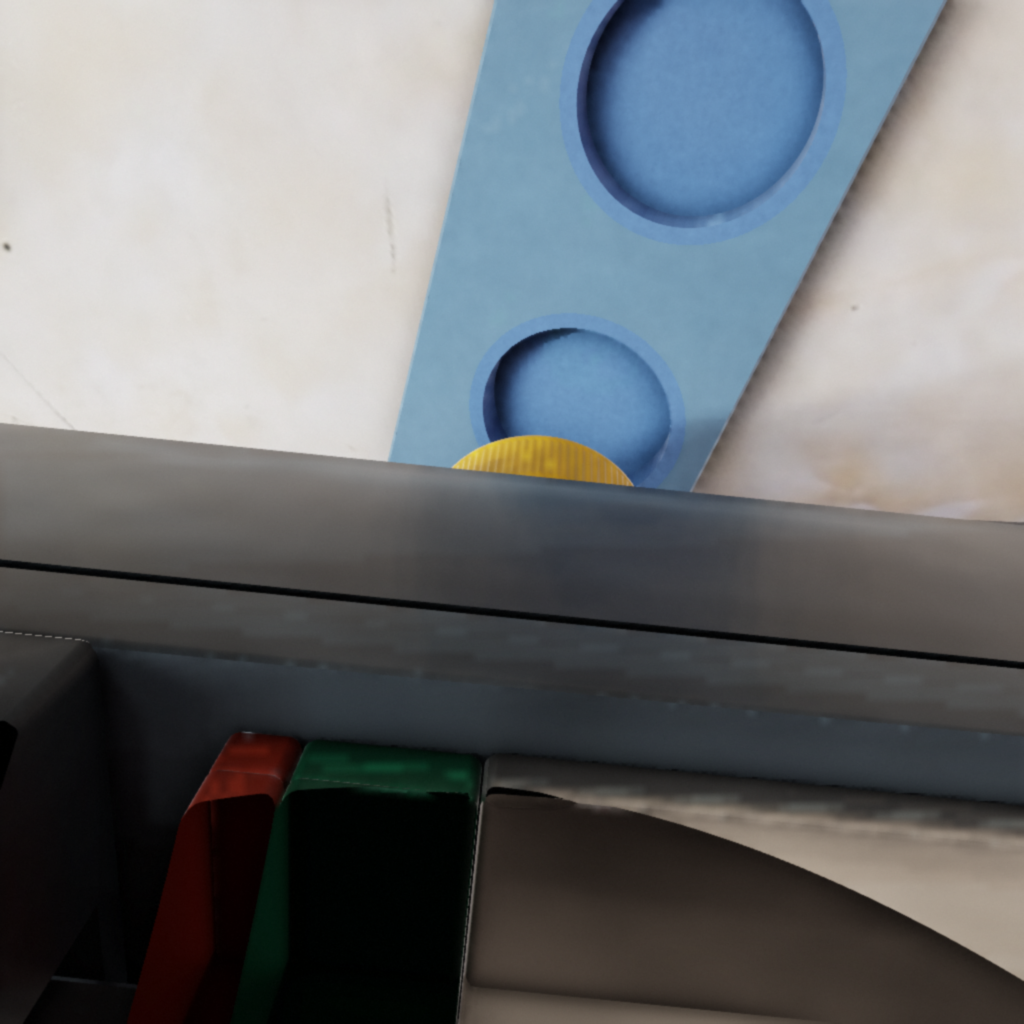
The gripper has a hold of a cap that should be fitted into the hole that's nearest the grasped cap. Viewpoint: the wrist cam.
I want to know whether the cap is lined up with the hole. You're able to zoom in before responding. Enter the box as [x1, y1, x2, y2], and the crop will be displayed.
[300, 50, 850, 600]
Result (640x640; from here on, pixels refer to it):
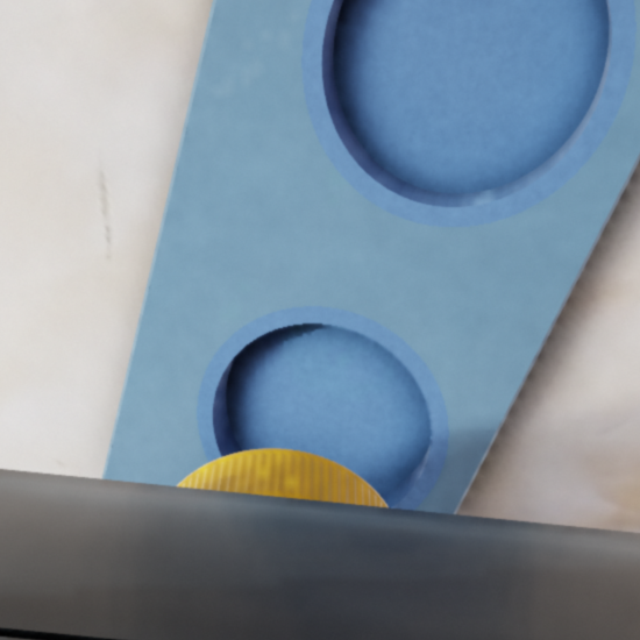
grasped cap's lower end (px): [275, 562]
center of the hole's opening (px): [318, 430]
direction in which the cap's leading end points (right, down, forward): [0.08, -0.52, 0.85]
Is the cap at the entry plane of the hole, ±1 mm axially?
no
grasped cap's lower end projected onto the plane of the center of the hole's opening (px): [326, 444]
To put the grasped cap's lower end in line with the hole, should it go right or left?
left
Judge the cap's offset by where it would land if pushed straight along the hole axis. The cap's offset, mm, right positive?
1.8 mm
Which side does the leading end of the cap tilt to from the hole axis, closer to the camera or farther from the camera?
farther
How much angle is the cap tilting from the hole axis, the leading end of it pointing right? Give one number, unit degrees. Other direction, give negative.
-10
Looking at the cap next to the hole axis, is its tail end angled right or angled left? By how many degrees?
right, 10°
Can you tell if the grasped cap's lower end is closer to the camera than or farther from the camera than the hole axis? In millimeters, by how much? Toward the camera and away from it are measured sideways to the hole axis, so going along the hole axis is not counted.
farther, 1.6 mm
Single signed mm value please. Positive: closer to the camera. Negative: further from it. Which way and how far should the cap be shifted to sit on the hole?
1.6
